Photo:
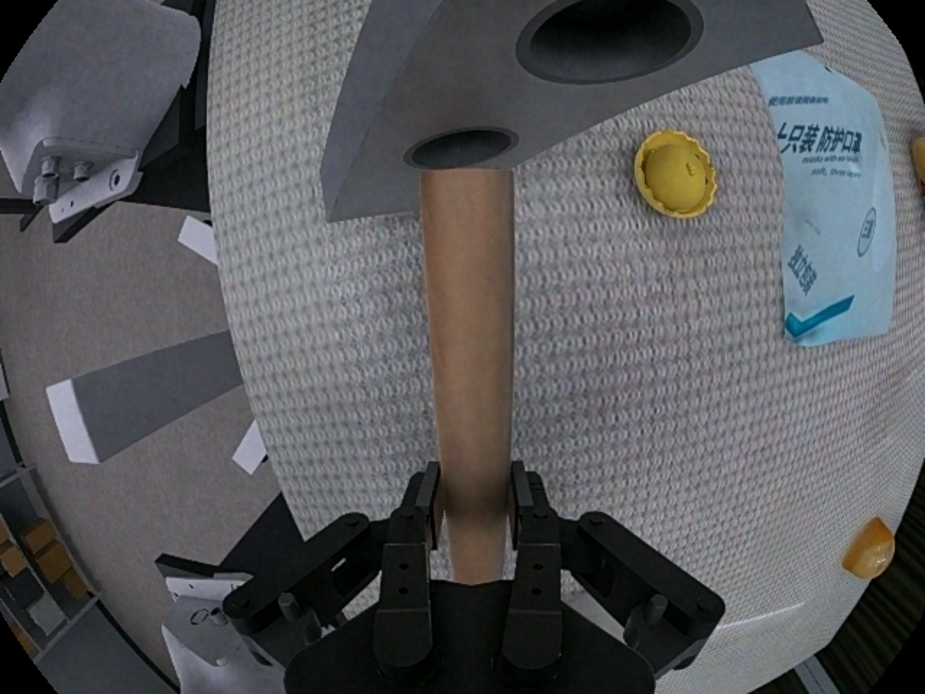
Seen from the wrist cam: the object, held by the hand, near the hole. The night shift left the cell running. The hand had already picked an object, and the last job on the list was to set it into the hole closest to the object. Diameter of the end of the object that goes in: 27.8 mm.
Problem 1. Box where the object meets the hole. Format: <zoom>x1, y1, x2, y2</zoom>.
<zoom>270, 100, 790, 620</zoom>
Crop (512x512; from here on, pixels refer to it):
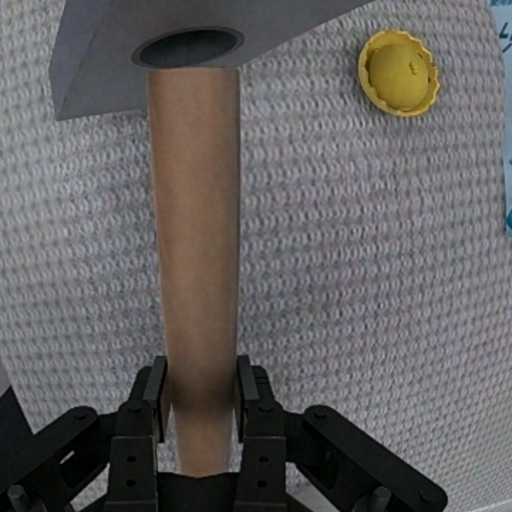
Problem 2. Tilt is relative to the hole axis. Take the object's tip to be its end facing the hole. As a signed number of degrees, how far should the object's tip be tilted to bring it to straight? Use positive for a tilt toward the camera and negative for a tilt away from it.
-12°
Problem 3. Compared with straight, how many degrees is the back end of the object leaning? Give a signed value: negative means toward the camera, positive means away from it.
+12°
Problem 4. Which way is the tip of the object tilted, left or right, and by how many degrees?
Right, 9 degrees
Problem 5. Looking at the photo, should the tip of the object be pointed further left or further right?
It should be pointed further left.
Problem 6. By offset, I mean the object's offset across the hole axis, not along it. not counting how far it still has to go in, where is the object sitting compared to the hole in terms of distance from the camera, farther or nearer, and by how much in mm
farther, 4.7 mm
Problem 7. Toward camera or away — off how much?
4.7 mm away from the camera.
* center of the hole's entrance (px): [188, 49]
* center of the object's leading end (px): [193, 70]
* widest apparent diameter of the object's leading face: 93 px
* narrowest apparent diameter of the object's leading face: 6 px
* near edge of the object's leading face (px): [190, 67]
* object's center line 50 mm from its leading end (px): [198, 226]
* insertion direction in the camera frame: [-0.18, -0.97, -0.19]
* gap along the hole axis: 5.4 mm
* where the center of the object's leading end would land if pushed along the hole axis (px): [189, 54]
